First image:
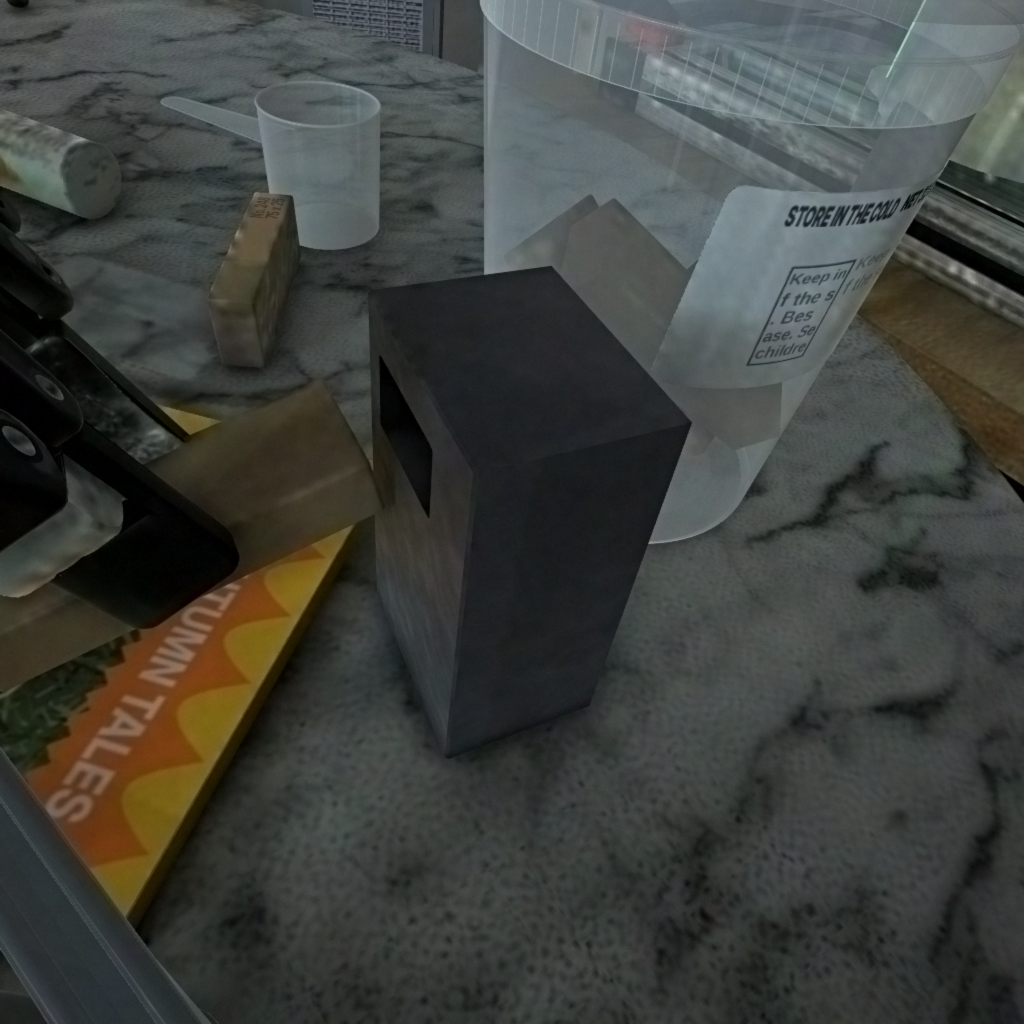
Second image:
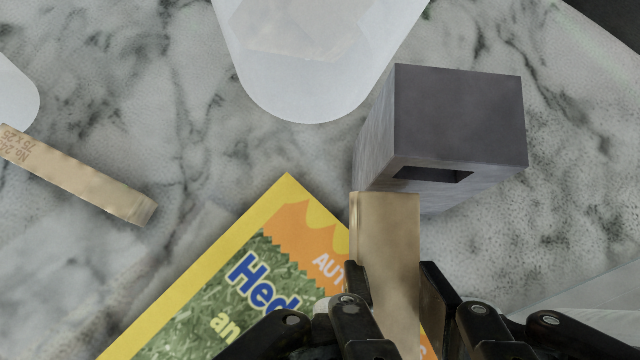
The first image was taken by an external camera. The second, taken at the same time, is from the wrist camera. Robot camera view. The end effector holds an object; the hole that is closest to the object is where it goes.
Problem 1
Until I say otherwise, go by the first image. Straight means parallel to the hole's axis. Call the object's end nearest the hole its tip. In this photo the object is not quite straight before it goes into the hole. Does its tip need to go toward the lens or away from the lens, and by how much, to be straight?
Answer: Away from the lens, 7°
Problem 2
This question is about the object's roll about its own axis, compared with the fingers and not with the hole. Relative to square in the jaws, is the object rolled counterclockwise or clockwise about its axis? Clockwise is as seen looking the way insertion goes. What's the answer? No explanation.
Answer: Clockwise
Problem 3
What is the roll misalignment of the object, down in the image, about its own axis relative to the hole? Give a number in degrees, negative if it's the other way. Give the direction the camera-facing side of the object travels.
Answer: 4
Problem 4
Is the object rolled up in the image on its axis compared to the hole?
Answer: No
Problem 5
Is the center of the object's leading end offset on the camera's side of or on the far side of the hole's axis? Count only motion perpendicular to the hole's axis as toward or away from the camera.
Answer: Far side
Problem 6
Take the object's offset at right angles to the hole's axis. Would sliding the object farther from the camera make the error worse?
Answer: Yes
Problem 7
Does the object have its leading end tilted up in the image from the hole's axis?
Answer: Yes
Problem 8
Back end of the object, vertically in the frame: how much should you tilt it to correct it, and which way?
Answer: 12°, up
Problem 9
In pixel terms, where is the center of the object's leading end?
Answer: [354, 443]
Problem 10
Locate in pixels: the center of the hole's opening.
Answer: [403, 435]
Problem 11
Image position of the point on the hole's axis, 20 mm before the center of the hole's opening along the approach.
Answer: [288, 459]
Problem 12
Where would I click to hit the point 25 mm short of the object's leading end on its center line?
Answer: [233, 495]
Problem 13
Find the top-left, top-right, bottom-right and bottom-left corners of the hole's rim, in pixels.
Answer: [379, 352], [432, 449], [429, 521], [380, 424]
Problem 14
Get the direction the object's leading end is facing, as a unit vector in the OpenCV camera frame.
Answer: [0.88, -0.42, 0.22]
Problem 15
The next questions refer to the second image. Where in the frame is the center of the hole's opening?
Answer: [431, 175]
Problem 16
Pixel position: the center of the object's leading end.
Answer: [383, 192]
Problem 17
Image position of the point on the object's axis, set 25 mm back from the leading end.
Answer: [382, 253]
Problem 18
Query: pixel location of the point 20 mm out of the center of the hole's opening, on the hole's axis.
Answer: [432, 226]
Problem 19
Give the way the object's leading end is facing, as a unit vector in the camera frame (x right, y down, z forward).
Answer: [0.02, -1.00, 0.05]
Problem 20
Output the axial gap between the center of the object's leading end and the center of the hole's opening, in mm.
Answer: 4.7
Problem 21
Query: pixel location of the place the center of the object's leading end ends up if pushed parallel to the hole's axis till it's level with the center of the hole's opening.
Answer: [383, 181]
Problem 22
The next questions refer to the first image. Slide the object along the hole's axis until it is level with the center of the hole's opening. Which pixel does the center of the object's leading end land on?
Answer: [377, 438]
